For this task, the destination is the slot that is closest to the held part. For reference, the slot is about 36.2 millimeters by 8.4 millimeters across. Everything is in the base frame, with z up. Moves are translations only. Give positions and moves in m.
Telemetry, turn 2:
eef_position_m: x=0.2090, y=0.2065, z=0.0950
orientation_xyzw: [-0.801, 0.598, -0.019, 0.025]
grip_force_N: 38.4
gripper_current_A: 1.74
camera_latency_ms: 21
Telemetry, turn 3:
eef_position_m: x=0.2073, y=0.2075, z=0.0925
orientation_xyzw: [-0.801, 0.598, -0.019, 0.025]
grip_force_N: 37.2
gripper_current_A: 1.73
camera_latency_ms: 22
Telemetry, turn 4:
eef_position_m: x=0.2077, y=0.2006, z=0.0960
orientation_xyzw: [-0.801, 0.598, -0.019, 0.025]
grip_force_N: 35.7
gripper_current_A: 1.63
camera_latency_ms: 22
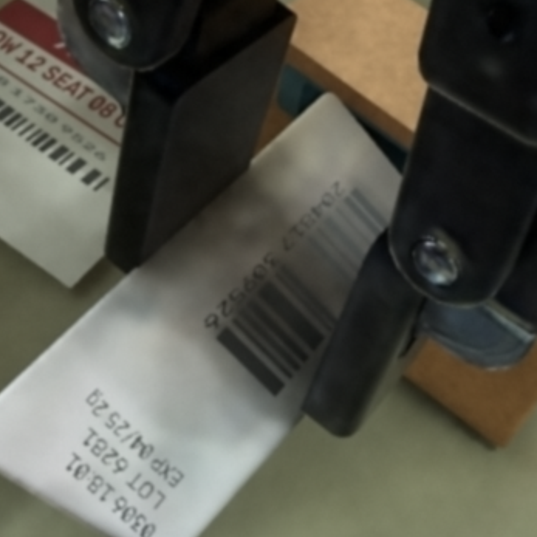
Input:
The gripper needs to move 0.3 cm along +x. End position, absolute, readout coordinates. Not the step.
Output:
x=0.2107, y=0.2006, z=0.0960
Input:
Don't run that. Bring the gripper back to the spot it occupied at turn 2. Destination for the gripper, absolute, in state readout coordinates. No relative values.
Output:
x=0.2090, y=0.2065, z=0.0950
